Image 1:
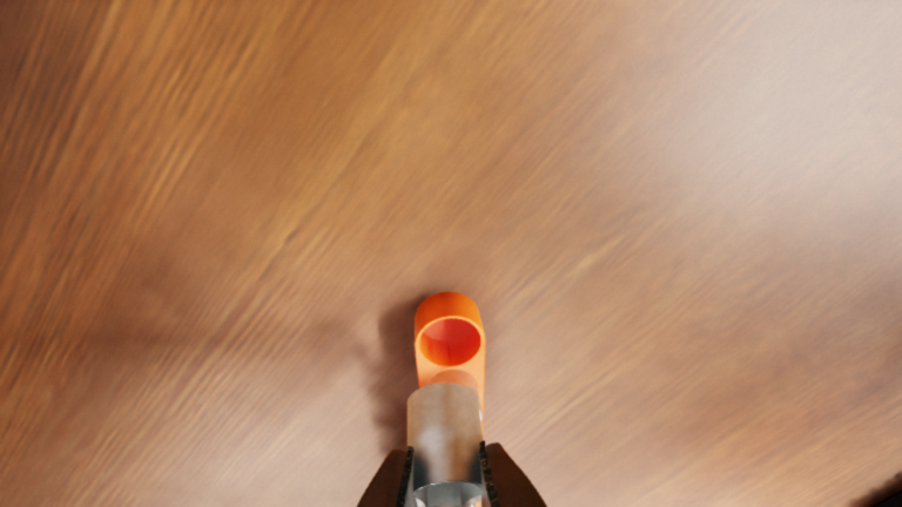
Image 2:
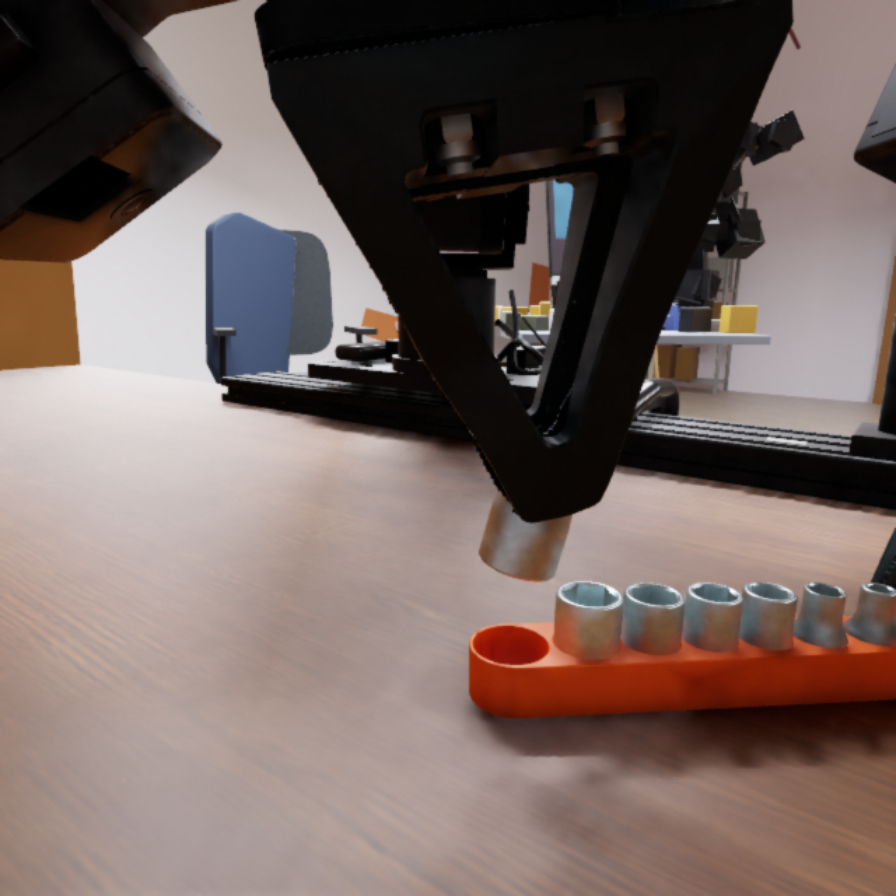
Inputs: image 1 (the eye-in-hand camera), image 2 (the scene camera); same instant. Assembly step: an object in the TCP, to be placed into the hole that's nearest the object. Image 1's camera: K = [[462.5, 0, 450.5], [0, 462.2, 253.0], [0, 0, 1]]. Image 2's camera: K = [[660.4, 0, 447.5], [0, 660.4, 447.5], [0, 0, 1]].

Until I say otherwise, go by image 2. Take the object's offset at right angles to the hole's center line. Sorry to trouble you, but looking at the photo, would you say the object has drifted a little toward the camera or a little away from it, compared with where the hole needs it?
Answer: toward

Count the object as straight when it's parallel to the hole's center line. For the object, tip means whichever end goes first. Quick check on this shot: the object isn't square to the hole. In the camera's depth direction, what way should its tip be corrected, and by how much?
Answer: Away from the camera, 3°

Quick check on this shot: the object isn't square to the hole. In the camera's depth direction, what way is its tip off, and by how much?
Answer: Toward the camera, 3°

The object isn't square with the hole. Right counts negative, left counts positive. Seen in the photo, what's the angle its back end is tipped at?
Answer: -14°

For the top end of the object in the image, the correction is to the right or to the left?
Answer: left
